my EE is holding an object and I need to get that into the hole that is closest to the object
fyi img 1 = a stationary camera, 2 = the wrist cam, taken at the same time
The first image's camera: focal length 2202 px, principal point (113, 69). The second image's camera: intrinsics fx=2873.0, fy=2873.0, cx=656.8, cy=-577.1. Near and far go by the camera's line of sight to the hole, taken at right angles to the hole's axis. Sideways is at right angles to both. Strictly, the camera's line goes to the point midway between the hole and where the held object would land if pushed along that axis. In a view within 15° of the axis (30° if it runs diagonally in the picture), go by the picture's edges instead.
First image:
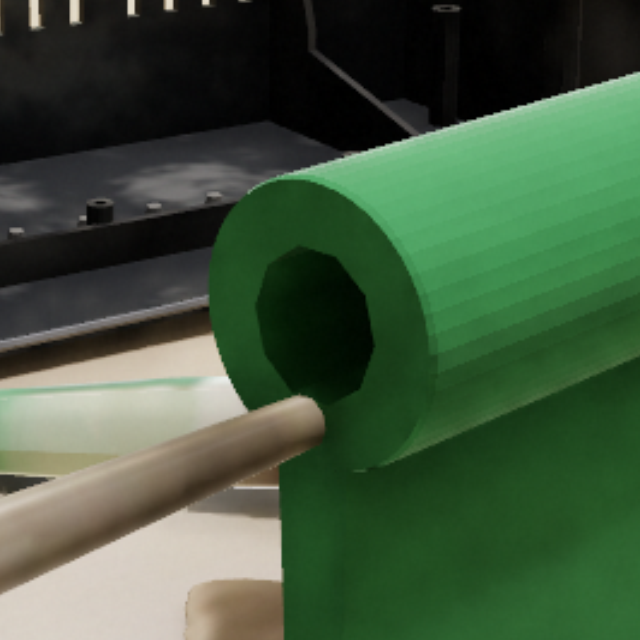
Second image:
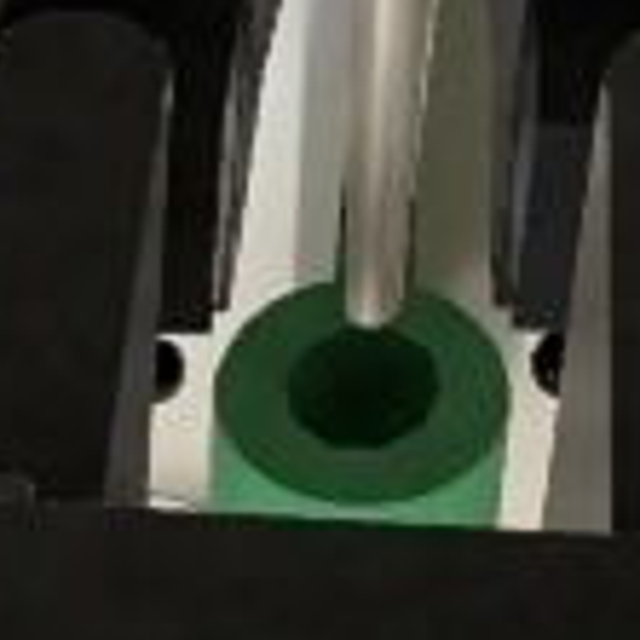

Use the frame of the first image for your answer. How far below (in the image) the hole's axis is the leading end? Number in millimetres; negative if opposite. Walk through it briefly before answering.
Leading end at (305, 421), hole at (313, 325)
Gap along the axis ≈ 0.5 mm
Pushed straight in, it lands at (310, 419)
Its miss has a component of 87.0 px toward the bottom of the picture
Scale that way ≈ 14.01 px/mm
Offset = 87.0 / 14.01 = 6.2 mm
=> 6.2
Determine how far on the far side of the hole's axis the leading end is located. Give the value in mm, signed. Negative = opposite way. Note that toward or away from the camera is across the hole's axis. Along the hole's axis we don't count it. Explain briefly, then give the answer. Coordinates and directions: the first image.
The first image: leading end at (305, 421), hole at (313, 325)
The second image: leading end at (372, 306), hole at (363, 386)
Let g be the gap along the axis, d the offset away from the first image's camera, and s the offset downward in the first image
s ≈ 6.2 mm
In the first image it looks 3.0 mm out along the axis: 0.73 g + 0.69 d - 0.02 s = 3.0
In the second image it looks 0.2 mm across the axis (right is positive): 0.86 d - 0.51 s = 0.2
Solving: g = 0.6 mm, d = 3.9 mm
=> 3.9
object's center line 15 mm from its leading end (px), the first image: (154, 482)
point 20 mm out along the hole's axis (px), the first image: (105, 399)
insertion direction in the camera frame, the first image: [0.74, -0.17, 0.65]
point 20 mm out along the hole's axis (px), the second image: (379, 183)
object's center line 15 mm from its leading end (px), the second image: (382, 157)
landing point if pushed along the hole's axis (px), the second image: (371, 311)
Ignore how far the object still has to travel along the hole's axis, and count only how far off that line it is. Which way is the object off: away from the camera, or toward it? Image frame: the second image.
away
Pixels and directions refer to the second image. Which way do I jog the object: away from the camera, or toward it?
toward
